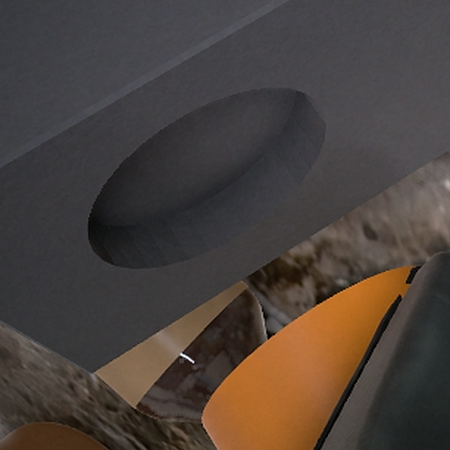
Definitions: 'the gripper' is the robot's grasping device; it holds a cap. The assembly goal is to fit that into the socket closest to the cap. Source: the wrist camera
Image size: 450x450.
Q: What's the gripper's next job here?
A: Shift the cap 5 mm away from the camera. Then push it straight in.

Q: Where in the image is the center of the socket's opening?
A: (213, 185)

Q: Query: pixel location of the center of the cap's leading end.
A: (320, 351)

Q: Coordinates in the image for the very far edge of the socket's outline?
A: (244, 232)

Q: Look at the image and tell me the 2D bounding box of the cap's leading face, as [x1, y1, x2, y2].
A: [202, 266, 429, 430]

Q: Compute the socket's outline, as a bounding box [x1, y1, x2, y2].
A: [87, 87, 325, 268]

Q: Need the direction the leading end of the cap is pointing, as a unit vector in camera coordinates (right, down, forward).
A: [-0.56, -0.77, 0.31]

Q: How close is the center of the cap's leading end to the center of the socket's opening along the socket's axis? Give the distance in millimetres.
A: 30 mm

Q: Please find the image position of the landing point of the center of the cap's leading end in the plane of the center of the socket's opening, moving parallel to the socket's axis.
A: (202, 172)

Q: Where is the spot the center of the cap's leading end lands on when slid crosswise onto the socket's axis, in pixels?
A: (327, 358)

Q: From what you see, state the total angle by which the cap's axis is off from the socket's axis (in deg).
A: 1°
